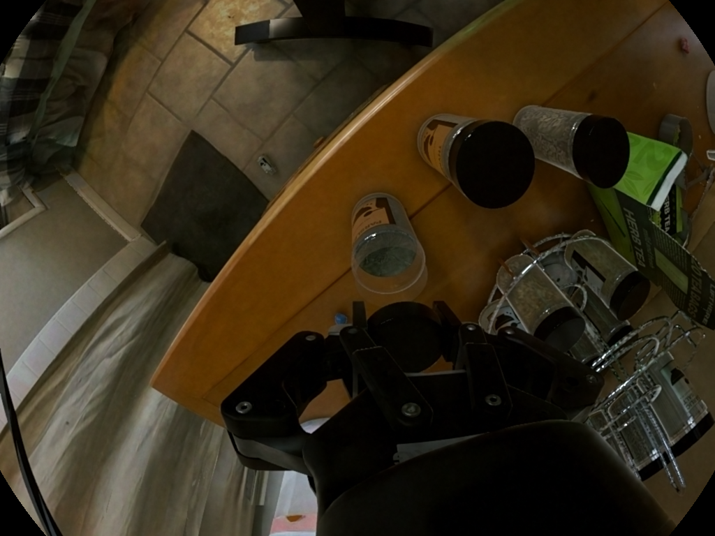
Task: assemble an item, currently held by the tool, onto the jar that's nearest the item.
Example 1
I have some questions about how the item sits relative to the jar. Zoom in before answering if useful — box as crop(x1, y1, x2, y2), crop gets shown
crop(270, 170, 510, 410)
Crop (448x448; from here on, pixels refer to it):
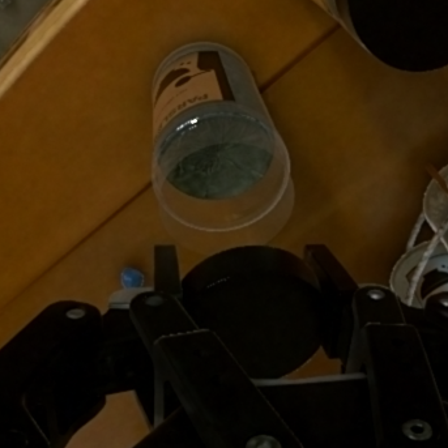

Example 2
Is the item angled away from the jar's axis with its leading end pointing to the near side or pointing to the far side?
far side

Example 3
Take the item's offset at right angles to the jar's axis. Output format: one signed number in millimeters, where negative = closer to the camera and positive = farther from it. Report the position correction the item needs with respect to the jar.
-26.8

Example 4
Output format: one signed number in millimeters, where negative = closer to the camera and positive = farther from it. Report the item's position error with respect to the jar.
26.8
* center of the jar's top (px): (221,177)
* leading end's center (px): (246,306)
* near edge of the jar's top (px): (208,115)
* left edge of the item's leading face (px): (173,320)
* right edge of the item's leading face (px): (319,290)
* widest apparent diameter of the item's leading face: 150 px
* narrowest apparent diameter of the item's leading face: 111 px
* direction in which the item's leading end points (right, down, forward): [0.00, -0.46, 0.89]
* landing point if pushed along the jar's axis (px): (234,243)
